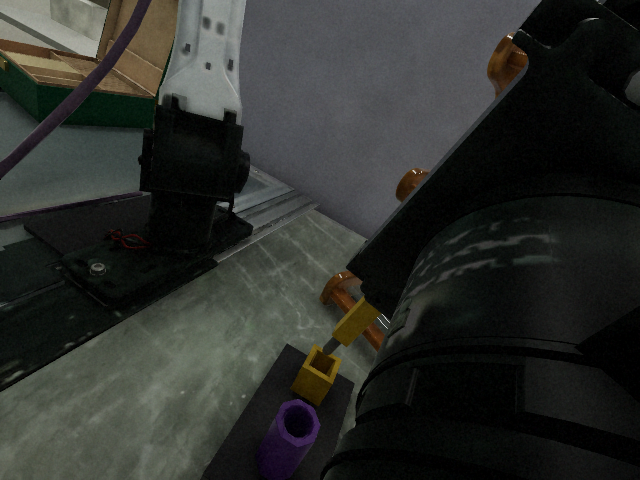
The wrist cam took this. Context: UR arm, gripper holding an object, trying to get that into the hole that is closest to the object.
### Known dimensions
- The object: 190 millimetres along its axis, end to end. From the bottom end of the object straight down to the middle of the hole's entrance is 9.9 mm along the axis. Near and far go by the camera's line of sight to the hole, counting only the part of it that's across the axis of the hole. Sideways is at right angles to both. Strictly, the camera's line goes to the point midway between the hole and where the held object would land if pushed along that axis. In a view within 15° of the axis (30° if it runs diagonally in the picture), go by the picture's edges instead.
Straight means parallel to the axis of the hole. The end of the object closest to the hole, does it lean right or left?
It leans left.

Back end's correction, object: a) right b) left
b
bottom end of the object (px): (325, 352)
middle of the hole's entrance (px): (322, 362)
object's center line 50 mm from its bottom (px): (363, 312)
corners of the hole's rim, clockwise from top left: (317, 349), (335, 360), (329, 376), (309, 364)
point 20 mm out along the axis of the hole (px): (332, 346)
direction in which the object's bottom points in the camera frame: [-0.54, 0.71, 0.45]
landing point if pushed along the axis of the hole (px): (320, 360)
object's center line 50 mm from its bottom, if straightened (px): (351, 306)
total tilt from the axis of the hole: 12°
